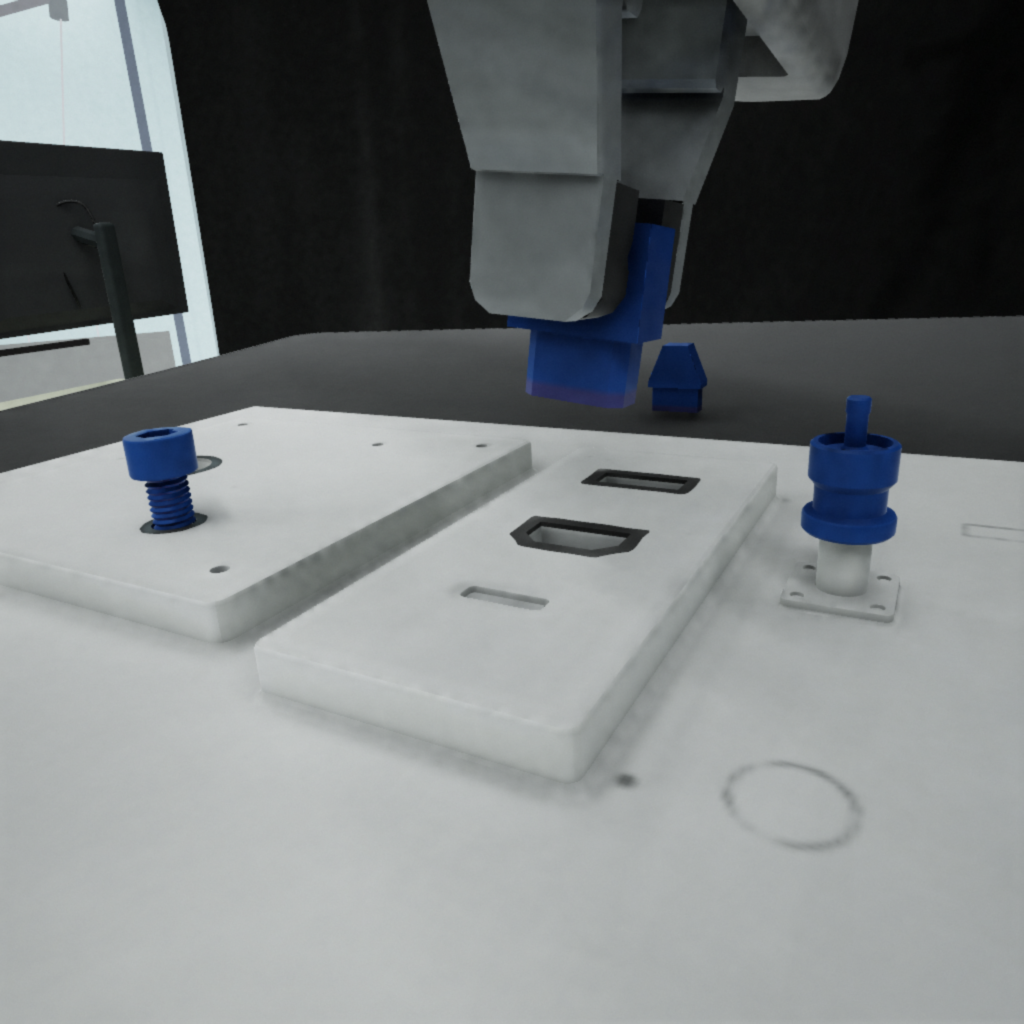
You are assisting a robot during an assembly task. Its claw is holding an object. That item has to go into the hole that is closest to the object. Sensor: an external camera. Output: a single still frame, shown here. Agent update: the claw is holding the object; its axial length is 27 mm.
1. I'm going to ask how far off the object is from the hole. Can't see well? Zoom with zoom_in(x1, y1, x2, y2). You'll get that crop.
zoom_in(370, 270, 790, 690)
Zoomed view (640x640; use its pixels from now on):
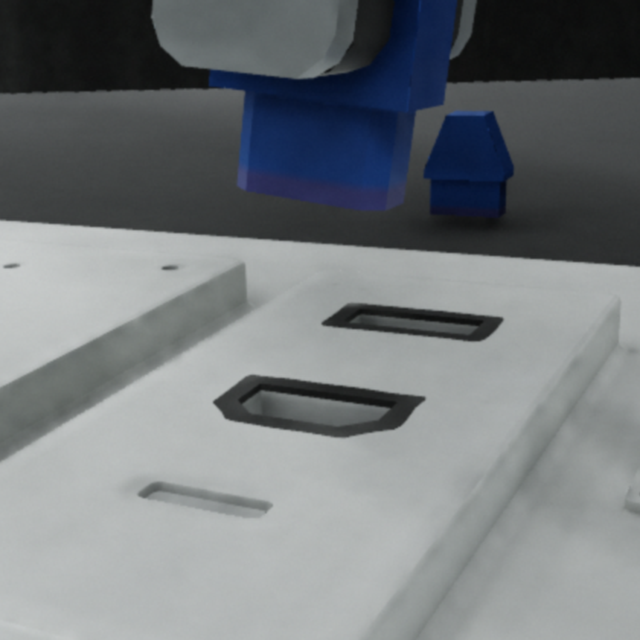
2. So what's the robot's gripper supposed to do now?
Tilt the object's top 7 degrees to the left, pivoting on its leading end. Move the object 1.1 mm to the left and 9.3 mm away from the viewer. Then push it straight in.
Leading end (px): [315, 195]
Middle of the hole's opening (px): [310, 405]
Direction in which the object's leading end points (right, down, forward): [-0.08, 0.94, 0.32]
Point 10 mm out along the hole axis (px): [308, 326]
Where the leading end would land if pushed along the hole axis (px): [320, 435]
